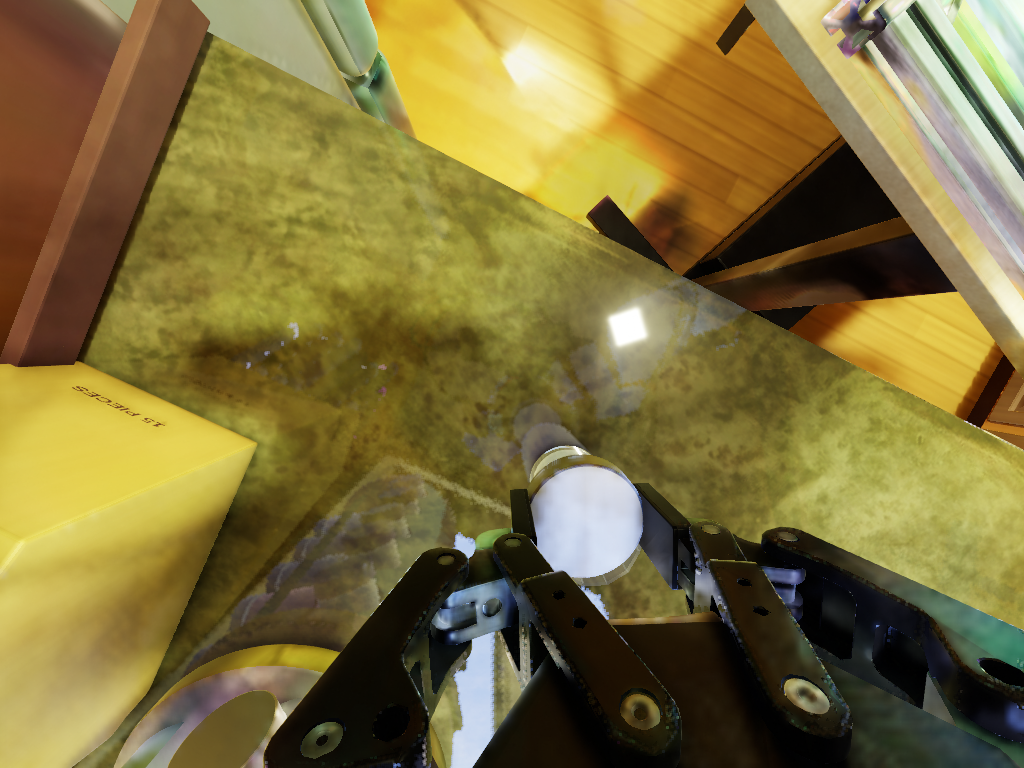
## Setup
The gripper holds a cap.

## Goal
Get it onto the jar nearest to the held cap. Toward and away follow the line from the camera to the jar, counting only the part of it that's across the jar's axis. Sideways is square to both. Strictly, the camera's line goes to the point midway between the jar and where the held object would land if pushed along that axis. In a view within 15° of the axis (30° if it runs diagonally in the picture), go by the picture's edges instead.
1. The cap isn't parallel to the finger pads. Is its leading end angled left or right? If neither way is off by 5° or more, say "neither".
neither

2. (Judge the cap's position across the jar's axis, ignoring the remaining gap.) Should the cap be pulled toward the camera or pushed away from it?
pushed

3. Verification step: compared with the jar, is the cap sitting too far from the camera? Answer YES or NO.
NO

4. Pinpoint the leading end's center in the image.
(578, 508)

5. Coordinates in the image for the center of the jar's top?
(594, 541)

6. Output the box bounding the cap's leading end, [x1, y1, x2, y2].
[522, 453, 634, 561]

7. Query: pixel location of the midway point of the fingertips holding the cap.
(576, 506)

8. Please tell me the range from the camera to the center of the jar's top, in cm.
18.0 cm

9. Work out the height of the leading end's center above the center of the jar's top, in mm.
2.5

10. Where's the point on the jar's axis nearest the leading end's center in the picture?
(596, 544)
